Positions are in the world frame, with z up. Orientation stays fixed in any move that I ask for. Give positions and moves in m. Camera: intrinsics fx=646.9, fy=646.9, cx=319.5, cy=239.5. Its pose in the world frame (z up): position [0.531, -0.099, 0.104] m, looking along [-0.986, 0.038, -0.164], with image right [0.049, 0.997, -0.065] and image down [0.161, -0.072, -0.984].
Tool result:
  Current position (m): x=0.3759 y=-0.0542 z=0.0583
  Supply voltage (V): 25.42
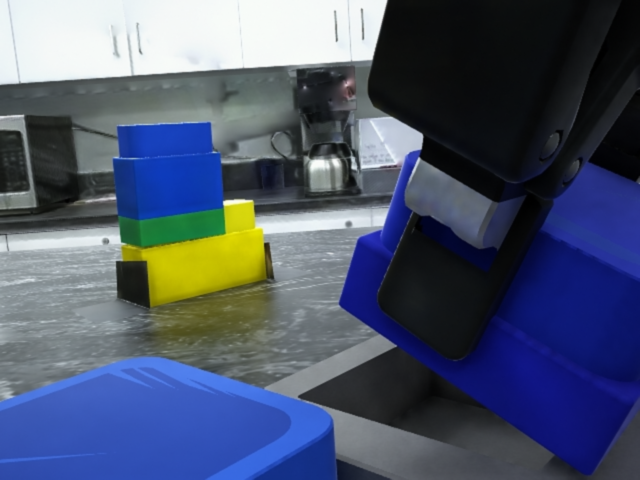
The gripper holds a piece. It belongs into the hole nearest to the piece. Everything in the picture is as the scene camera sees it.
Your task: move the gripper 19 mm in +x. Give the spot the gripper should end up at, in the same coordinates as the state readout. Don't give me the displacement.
x=0.3949 y=-0.0542 z=0.0583
